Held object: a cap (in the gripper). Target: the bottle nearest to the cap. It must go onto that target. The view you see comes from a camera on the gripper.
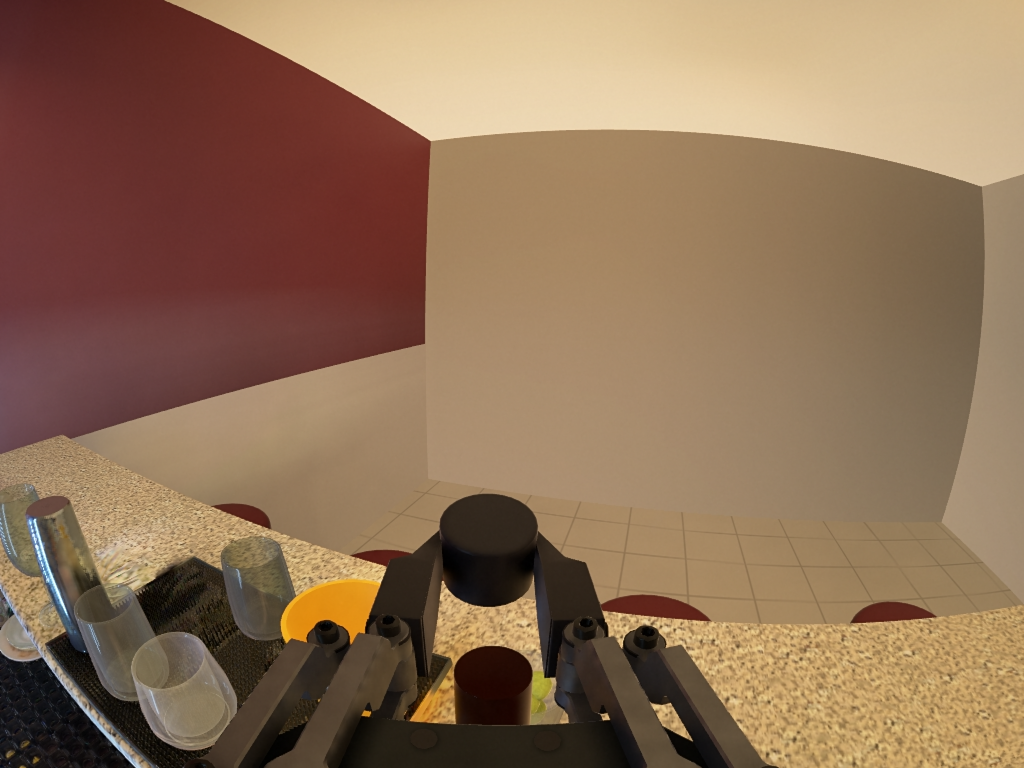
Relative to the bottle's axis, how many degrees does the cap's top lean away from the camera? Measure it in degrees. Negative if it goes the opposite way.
-11

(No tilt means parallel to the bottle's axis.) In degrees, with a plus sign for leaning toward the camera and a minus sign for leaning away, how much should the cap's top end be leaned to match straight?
-11°

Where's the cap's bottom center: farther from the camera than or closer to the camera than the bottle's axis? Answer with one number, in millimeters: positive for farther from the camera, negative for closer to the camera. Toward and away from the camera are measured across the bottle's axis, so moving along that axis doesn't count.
+14.8

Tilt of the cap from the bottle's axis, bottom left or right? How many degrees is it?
0 degrees
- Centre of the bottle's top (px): (493,670)
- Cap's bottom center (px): (488,573)
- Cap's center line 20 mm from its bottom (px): (488,530)
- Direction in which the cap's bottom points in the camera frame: [-0.04, 0.92, 0.38]
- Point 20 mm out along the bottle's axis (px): (493,630)
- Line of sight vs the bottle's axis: 43 degrees
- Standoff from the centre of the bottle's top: 33.5 mm
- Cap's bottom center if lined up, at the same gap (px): (493,599)
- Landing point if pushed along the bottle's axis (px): (487,643)
